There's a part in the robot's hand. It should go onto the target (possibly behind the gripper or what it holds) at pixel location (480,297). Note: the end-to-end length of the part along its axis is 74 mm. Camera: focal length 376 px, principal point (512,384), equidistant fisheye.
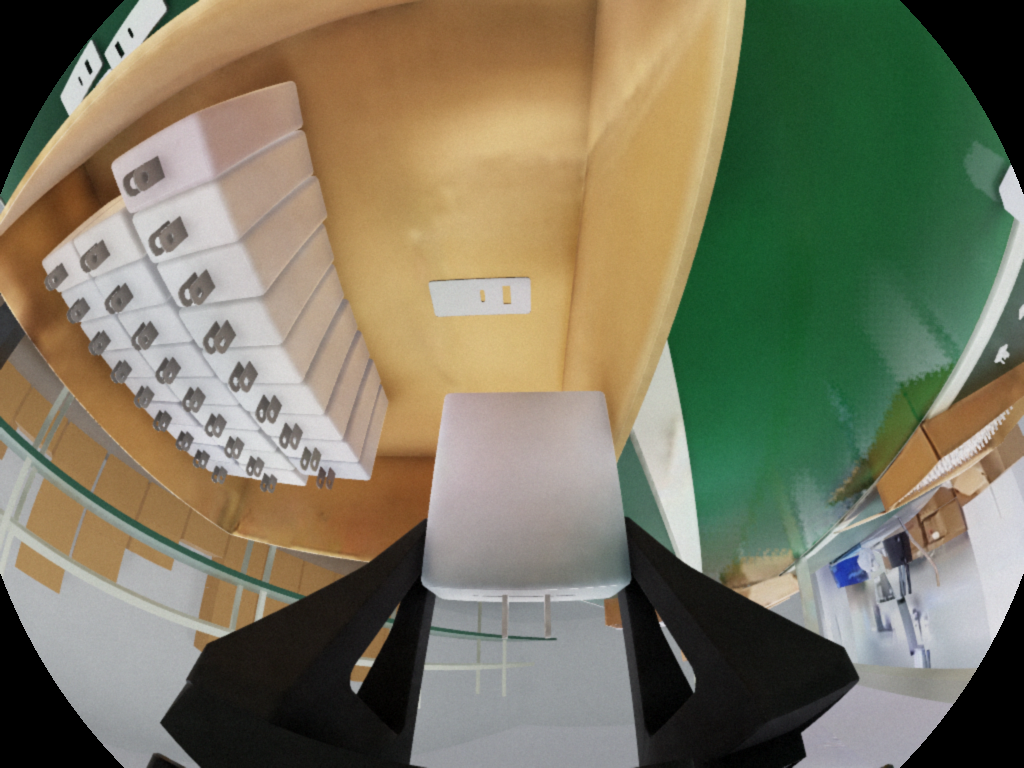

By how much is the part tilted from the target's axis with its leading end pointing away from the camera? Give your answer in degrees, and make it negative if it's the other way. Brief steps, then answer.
If it were straight, the part would be seen about 54° from end-on
It's seen about 54° from end-on
Its back end leans 54 - 54 = 0°
Answer: 0
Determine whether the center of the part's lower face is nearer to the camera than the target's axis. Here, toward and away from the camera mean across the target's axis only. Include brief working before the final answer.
Leading end at (525,414), target at (480,297)
Gap along the axis ≈ 77.3 mm
Pushed straight on, it lands at (522,286)
Its miss has a component of 12.9 px nearer to the camera
Scale that way ≈ 1.61 px/mm
Offset = 12.9 / 1.61 = 8.0 mm
Answer: yes
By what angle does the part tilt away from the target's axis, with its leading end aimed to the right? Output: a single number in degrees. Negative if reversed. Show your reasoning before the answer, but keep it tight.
Leading end at (525,414)
50 mm back along its center line: (526,555)
If it were straight, that would be at (526,556)
The difference has a component of 0.8 px to the left
At about 3.52 px/mm, that's 0.8 / 3.52 = 0.2 mm
Its back end leans asin(0.2 / 50) = 0° that way
Answer: 0
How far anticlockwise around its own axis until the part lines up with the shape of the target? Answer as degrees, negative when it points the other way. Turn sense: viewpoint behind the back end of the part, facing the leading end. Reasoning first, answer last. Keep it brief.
Across its leading end, its midline runs from (449,415) to (600,413)
Matched to the target, that would run from (449,415) to (600,413)
So it's rolled about 0°
Answer: 0
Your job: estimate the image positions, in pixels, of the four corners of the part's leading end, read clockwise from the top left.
(443,392), (606,390), (595,433), (455,435)
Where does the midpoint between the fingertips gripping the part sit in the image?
(526,535)
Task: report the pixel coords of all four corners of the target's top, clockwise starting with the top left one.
(427,281), (530,277), (530,314), (435,317)
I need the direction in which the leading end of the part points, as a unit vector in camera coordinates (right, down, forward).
[0.01, -0.76, 0.65]
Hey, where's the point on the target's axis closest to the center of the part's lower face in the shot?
(466,425)
